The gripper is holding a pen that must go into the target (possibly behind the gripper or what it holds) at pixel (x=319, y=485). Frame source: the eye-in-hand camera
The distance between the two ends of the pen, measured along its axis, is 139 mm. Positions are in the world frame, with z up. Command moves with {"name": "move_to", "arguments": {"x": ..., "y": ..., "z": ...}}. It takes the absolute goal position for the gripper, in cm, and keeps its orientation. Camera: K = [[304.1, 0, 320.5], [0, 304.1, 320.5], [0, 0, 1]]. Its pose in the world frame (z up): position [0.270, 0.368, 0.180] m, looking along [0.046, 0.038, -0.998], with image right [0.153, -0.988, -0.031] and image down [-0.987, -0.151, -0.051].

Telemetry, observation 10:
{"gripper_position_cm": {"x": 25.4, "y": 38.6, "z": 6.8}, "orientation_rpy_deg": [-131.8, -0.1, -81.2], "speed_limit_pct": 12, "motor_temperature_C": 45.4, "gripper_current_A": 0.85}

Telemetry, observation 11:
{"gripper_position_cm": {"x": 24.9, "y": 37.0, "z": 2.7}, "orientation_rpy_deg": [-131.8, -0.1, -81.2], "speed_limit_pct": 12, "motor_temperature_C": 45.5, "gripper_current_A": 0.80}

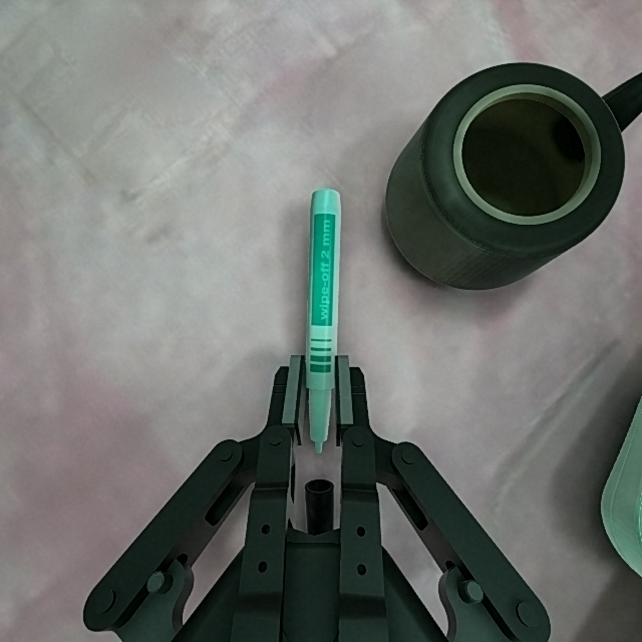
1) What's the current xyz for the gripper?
{"x": 24.9, "y": 37.0, "z": 2.7}

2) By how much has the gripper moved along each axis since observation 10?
{"x": -0.5, "y": -1.6, "z": -4.1}

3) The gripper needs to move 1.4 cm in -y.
{"name": "move_to", "arguments": {"x": 24.9, "y": 35.6, "z": 2.7}}

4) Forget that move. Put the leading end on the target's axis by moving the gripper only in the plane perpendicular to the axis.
{"name": "move_to", "arguments": {"x": 24.9, "y": 37.0, "z": 2.5}}
